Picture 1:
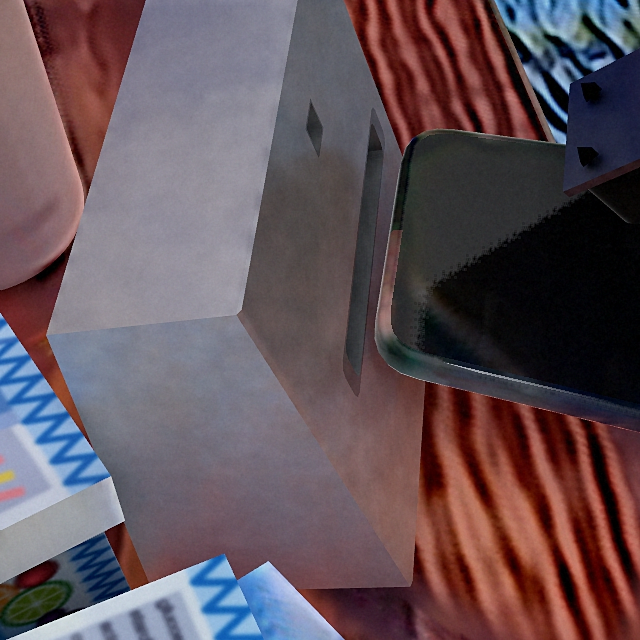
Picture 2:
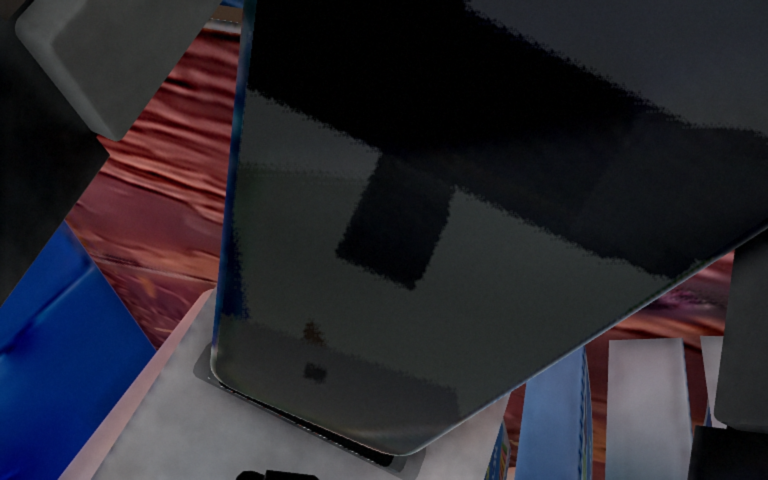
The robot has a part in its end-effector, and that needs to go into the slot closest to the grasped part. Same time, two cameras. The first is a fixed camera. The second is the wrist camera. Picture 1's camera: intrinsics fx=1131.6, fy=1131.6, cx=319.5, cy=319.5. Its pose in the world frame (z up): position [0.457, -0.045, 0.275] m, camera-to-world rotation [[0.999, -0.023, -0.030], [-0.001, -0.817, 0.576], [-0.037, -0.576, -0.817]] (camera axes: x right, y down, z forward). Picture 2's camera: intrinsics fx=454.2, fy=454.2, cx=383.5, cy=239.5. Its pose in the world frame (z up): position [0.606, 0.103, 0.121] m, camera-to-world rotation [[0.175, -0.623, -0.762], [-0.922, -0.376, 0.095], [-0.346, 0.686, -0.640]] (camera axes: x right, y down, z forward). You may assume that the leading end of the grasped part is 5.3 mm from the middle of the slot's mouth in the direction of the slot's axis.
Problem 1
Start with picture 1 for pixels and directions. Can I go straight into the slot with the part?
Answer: No. Swing the part's tail end 17 degrees toward the top of the picture and 17 degrees nearer to the camera, pivoting on its leading end. Roll it 4 degrees clockwise, as seen from its tail end. Then guide it straight in.
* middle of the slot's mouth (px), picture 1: (365, 242)
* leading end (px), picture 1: (388, 239)
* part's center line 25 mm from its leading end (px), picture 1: (497, 258)
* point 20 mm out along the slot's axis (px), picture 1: (452, 231)
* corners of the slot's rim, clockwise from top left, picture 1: (371, 119), (383, 149), (359, 380), (344, 352)
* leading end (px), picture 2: (311, 410)
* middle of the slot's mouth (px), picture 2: (310, 410)
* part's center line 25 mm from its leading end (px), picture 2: (334, 373)
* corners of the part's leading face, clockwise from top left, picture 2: (234, 362), (395, 431), (389, 458), (220, 386)
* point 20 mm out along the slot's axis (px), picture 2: (312, 408)
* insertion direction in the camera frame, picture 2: [-0.17, 0.37, 0.92]
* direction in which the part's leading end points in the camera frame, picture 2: [-0.36, 0.64, 0.68]
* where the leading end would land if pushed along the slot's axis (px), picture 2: (310, 410)
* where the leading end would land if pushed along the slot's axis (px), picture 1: (365, 242)
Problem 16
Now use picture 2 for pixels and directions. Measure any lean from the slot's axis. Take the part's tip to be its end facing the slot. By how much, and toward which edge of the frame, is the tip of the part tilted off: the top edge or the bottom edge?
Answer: 20° toward the bottom edge
